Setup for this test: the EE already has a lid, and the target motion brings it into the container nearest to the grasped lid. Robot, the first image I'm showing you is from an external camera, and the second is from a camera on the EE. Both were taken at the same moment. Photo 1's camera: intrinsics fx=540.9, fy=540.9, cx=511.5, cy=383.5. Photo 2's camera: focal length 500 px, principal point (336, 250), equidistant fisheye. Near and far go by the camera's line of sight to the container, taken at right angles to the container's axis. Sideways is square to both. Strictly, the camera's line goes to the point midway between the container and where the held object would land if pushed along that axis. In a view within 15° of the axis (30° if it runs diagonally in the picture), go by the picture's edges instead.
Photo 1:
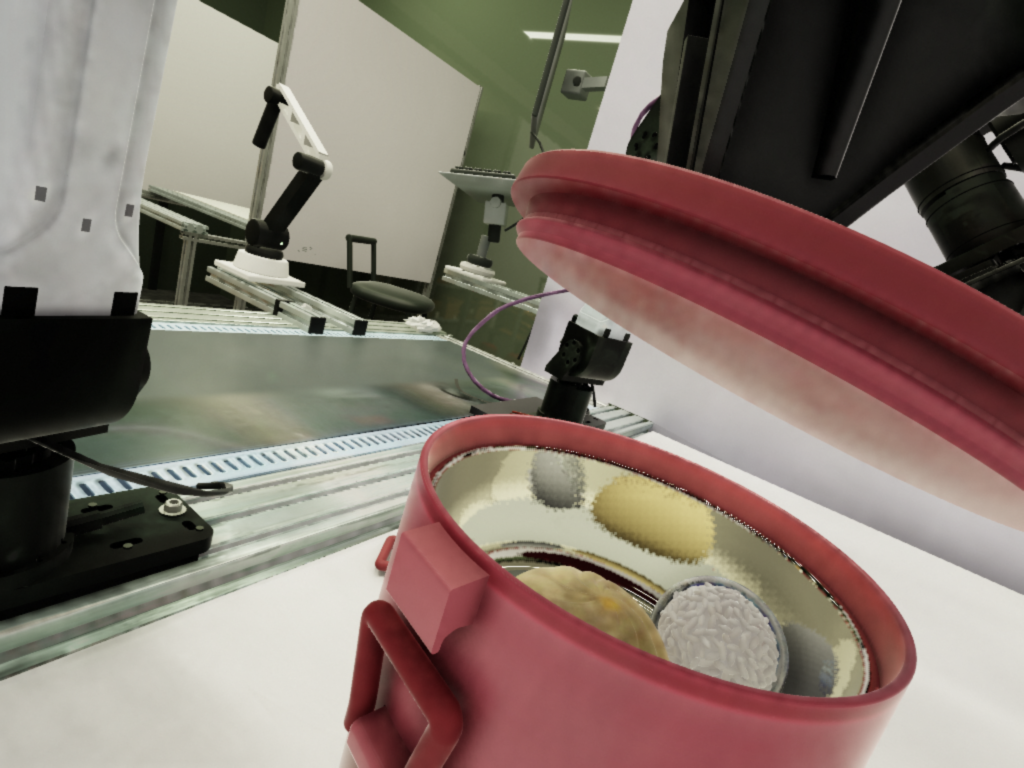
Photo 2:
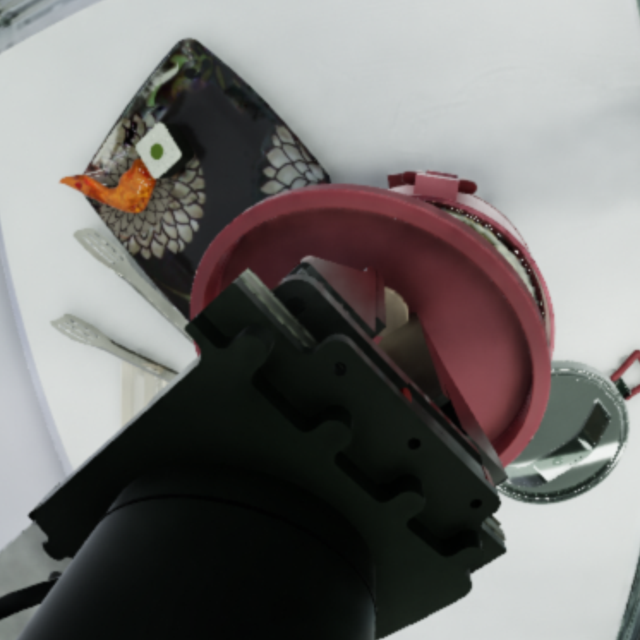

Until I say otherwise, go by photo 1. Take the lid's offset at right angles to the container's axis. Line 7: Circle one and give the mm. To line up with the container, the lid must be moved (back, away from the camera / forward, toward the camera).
Back, away from the camera, 16.4 mm
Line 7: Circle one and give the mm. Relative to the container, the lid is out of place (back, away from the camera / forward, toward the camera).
Forward, toward the camera, 16.4 mm
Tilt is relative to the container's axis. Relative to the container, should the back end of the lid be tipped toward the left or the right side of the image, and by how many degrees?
Toward the left side, 10 degrees
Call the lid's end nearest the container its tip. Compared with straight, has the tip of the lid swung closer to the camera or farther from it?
closer
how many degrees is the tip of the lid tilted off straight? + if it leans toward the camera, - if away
+11°
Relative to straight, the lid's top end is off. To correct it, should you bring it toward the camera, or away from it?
toward
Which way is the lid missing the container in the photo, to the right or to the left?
It's missing it to the right.
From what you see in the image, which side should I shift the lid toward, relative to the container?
The left
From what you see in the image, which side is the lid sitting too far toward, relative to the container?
The right
